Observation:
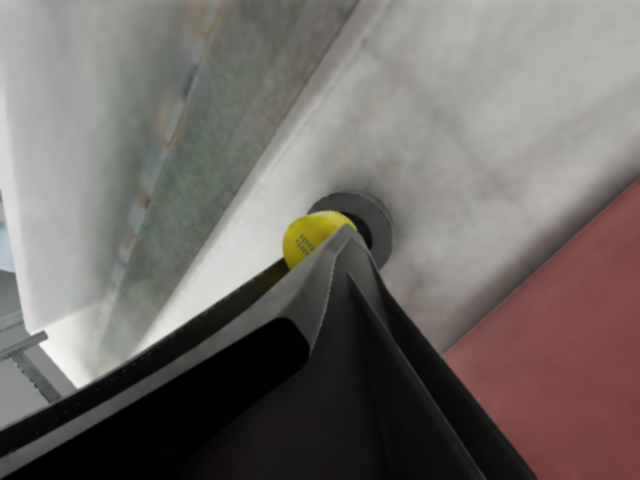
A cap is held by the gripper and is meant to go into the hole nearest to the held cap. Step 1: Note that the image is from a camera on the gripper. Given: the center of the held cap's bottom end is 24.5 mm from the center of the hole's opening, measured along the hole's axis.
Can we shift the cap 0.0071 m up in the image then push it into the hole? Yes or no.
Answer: No. That move goes the wrong way. Swing the cap's back end 4° right and 5° down in the image, pivoting on its leading end. Shift the cap 0.0071 m down in the image. Then slide it straight in.
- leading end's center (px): (329, 242)
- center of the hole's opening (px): (343, 239)
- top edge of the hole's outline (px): (344, 212)
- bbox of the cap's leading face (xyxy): [302, 210, 360, 272]
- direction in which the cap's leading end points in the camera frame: [0.44, -0.22, 0.87]
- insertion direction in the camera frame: [0.37, -0.33, 0.87]
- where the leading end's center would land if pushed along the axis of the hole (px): (343, 228)
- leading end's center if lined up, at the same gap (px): (330, 255)
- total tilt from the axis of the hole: 7°
